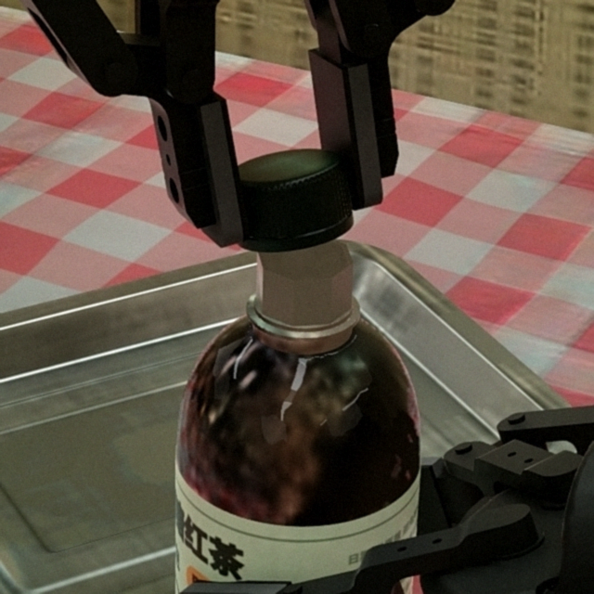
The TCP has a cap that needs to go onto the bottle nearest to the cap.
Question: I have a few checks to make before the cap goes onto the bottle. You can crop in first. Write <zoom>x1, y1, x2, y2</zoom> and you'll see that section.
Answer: <zoom>170, 150, 390, 370</zoom>
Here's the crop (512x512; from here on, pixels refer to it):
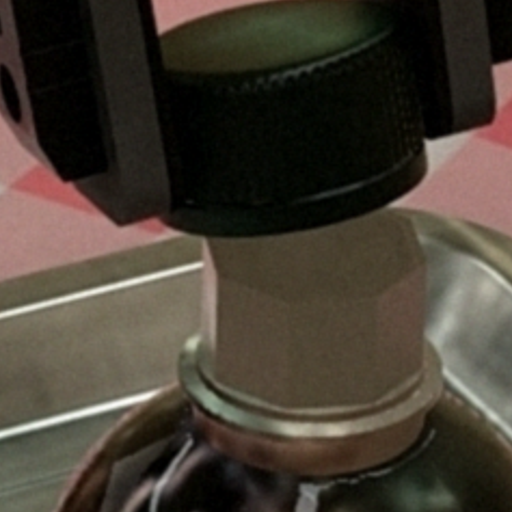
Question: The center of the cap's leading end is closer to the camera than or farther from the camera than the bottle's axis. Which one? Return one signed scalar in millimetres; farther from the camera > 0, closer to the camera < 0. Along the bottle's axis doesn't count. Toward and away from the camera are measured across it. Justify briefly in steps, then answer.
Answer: Lower end at (291, 190), bottle at (314, 246)
Gap along the axis ≈ 7.8 mm
Pushed straight on, it lands at (289, 254)
Its miss has a component of 8.9 px closer to the camera
Scale that way ≈ 4.61 px/mm
Offset = 8.9 / 4.61 = 1.9 mm
=> -1.9
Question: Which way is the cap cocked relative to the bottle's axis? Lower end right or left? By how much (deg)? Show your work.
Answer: Lower end at (291, 190)
10 mm back along its center line: (275, 101)
If it were straight, that would be at (293, 107)
The difference has a component of 17.7 px left
At about 9.49 px/mm, that's 17.7 / 9.49 = 1.9 mm
Its rear end leans asin(1.9 / 10) = 11° that way, so its lower end points right
=> 11° right
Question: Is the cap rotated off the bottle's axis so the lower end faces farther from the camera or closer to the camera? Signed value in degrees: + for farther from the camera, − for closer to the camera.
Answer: -11
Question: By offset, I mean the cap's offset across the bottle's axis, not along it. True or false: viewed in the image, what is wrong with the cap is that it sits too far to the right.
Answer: False
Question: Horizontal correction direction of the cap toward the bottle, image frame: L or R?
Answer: R
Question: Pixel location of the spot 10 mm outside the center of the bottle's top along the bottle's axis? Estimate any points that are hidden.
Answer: (316, 164)
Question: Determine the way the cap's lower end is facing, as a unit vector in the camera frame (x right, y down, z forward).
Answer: [0.16, 0.93, 0.33]
